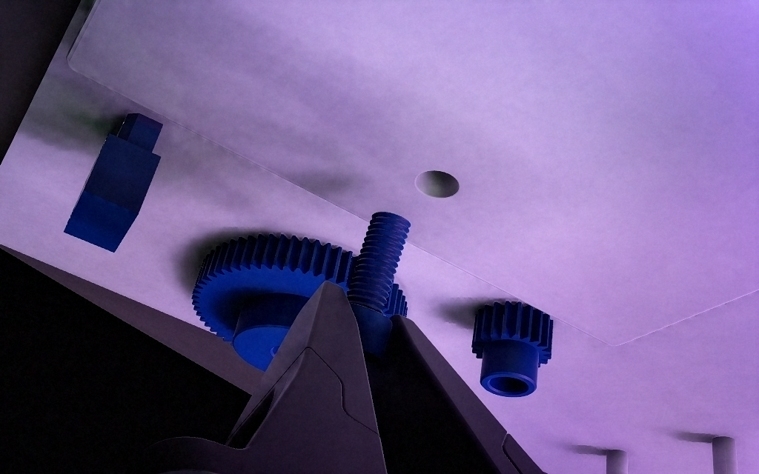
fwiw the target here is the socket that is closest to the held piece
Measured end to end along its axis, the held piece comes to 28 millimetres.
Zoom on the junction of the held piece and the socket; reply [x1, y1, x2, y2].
[230, 100, 510, 380]
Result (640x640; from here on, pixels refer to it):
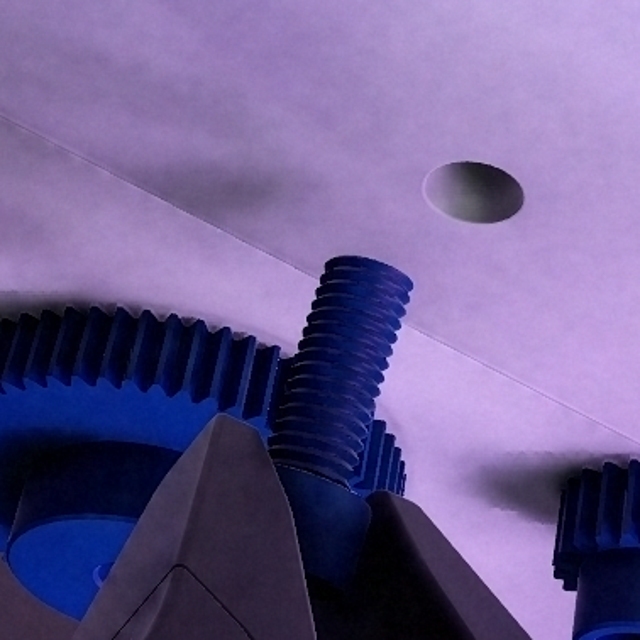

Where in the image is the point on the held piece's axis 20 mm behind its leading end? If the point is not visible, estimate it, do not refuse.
x=301, y=485

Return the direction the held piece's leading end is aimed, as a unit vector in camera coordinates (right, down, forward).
[0.30, -0.90, 0.31]

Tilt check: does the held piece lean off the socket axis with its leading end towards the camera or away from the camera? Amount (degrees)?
Towards, 15°

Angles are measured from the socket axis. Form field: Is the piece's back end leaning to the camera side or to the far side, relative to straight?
The back end leans 15° to the far side.

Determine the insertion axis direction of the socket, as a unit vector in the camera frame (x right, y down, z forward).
[0.16, -0.82, 0.55]

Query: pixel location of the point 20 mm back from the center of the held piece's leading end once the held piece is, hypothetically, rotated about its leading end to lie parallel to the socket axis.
x=333, y=469

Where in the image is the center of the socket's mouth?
x=473, y=194

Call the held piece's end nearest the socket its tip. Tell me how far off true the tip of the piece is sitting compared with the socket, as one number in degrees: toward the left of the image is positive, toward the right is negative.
-7°

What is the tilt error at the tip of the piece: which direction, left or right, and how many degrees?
Right, 7°

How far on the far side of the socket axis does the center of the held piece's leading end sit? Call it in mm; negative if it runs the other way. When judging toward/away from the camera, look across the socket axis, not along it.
-1

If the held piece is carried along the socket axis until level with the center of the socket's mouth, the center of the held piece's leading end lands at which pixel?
x=388, y=175

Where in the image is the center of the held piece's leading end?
x=370, y=274
